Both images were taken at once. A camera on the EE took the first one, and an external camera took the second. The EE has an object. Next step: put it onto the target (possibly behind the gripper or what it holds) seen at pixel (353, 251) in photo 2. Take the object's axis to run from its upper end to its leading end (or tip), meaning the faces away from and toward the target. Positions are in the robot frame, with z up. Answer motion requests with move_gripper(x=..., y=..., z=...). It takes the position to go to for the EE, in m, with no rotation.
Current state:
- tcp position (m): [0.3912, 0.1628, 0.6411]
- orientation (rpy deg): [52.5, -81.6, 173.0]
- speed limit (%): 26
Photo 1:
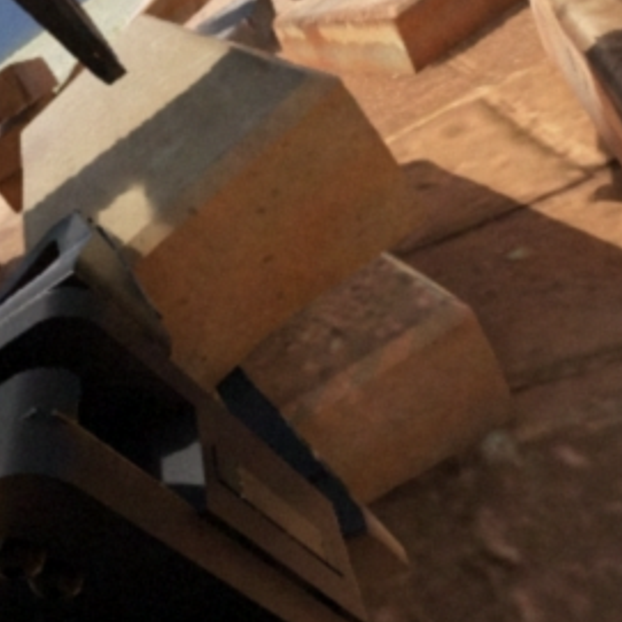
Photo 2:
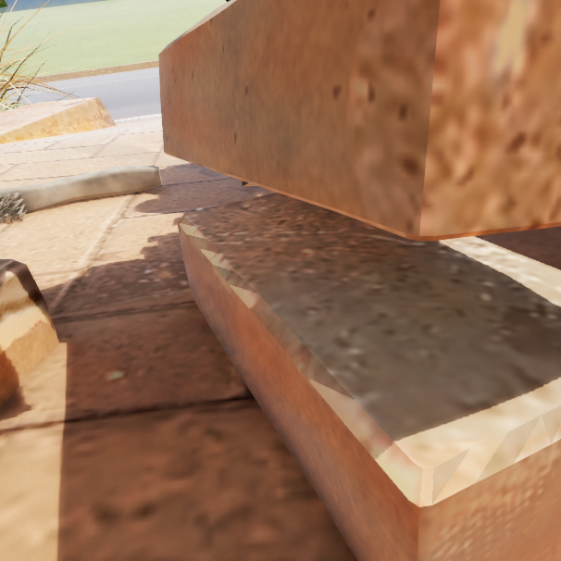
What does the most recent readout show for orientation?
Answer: [52.5, -81.6, 173.0]

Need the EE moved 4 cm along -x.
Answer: move_gripper(x=0.3512, y=0.1628, z=0.6411)

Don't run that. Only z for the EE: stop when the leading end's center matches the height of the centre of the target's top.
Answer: move_gripper(x=0.3912, y=0.1628, z=0.6077)
